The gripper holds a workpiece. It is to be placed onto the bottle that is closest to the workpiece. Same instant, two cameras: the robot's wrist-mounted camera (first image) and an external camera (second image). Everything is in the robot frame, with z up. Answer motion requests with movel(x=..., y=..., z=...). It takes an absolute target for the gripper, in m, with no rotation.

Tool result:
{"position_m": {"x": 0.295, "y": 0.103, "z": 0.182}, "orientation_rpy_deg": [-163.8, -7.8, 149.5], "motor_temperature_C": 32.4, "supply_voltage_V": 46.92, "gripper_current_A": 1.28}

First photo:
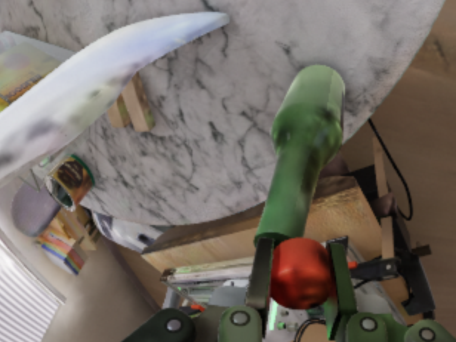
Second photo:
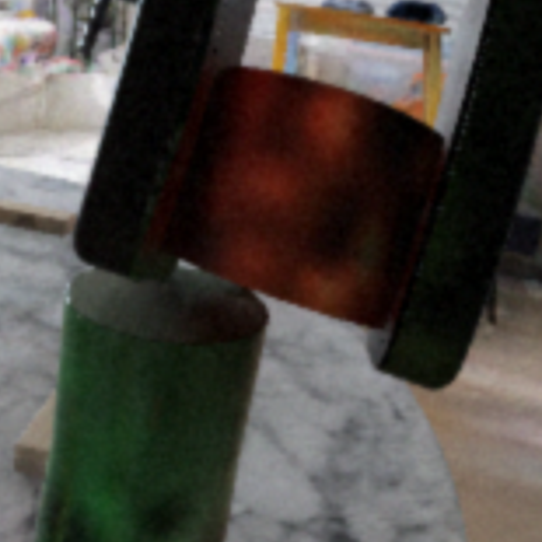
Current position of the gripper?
{"x": 0.295, "y": 0.103, "z": 0.182}
